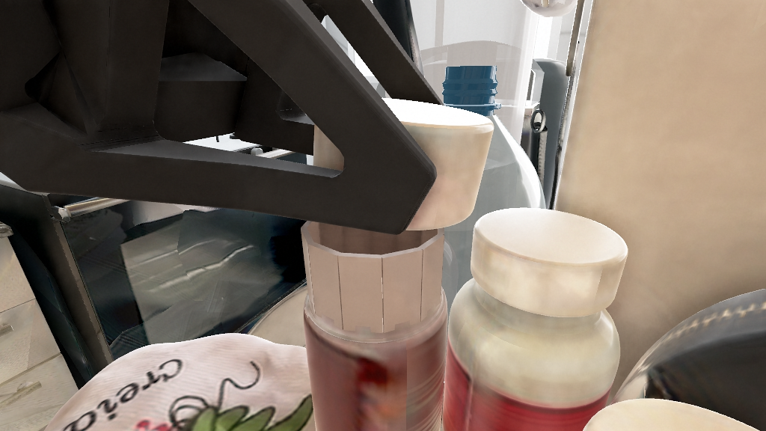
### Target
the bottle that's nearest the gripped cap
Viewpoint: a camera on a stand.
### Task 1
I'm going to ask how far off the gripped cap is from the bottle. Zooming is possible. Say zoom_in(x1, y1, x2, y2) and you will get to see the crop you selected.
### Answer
zoom_in(240, 40, 530, 330)
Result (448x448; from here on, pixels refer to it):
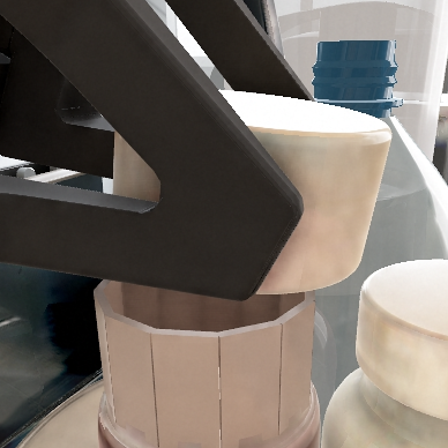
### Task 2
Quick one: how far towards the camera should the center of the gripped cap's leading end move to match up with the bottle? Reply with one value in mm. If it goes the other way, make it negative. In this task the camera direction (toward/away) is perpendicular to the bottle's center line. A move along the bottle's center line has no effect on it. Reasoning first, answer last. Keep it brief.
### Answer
Bottom at (235, 242), bottle at (205, 283)
Gap along the axis ≈ 4.6 mm
Pushed straight on, it lands at (235, 269)
Its miss has a component of 14.3 px further from the camera
Scale that way ≈ 2.39 px/mm
Offset = 14.3 / 2.39 = 6.0 mm
Answer: +6.0
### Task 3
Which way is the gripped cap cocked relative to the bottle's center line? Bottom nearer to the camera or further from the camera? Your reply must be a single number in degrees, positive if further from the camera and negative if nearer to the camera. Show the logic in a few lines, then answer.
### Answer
If it were straight, the gripped cap would be seen about 71° from end-on
It's seen about 69° from end-on
Its top leans 71 - 69 = 2° nearer to the camera, so its bottom points further from the camera
Answer: +2
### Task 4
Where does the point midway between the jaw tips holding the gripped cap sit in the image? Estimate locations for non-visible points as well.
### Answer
(312, 214)
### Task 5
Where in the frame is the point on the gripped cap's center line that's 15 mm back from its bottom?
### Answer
(247, 150)
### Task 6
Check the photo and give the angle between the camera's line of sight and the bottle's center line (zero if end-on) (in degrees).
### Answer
67 deg
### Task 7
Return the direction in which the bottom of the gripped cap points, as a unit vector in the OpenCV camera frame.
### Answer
[-0.11, 0.91, 0.41]
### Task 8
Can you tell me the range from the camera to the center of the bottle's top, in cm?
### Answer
8.4 cm
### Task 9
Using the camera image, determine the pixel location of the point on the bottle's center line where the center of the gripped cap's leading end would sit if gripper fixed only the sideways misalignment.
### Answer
(204, 256)
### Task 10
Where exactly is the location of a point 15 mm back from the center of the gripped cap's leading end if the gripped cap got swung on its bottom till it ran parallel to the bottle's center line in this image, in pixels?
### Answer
(235, 149)
